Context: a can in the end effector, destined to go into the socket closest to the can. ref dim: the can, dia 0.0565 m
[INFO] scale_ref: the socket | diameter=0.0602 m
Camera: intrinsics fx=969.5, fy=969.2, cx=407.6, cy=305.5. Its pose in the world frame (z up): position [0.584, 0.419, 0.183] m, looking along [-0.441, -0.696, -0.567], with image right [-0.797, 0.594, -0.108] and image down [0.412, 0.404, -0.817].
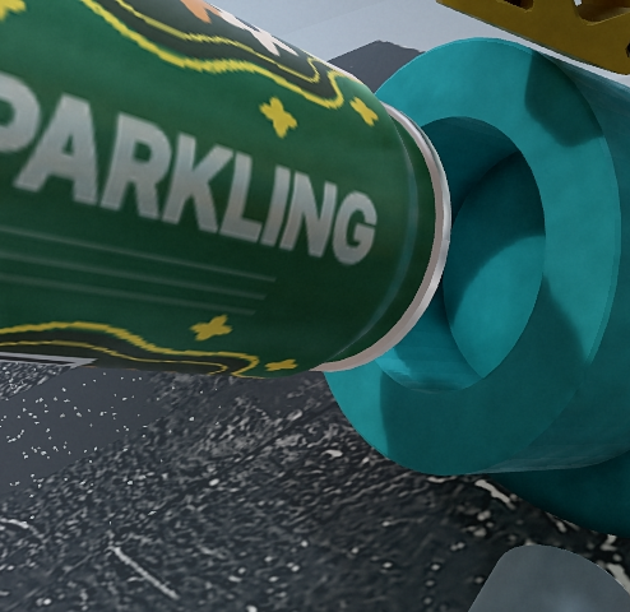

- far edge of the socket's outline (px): [351, 241]
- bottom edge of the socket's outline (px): [415, 391]
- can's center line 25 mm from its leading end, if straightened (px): [220, 215]
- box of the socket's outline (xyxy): [349, 116, 545, 394]

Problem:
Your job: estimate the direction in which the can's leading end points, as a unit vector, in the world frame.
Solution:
[-0.77, -0.20, -0.61]
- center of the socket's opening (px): [437, 254]

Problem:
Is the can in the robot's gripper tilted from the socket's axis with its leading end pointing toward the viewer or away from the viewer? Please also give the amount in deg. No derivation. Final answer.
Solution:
13° away

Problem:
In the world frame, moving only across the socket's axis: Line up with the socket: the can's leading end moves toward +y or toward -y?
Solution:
-y

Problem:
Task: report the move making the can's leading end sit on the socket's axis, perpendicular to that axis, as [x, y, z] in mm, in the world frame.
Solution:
[1.2, -4.5, -1.9]
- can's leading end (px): [334, 233]
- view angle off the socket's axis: 46°

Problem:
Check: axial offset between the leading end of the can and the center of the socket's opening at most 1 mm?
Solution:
no

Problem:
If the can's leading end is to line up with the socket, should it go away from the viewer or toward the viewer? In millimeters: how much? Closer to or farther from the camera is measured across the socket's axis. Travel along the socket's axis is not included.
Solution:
5 mm away

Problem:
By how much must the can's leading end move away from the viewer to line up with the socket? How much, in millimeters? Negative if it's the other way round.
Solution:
+5
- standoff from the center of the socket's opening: 32 mm

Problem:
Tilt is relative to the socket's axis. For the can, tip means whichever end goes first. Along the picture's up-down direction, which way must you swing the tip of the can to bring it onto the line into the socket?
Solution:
Upward
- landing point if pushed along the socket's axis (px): [453, 253]
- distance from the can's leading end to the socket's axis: 5 mm
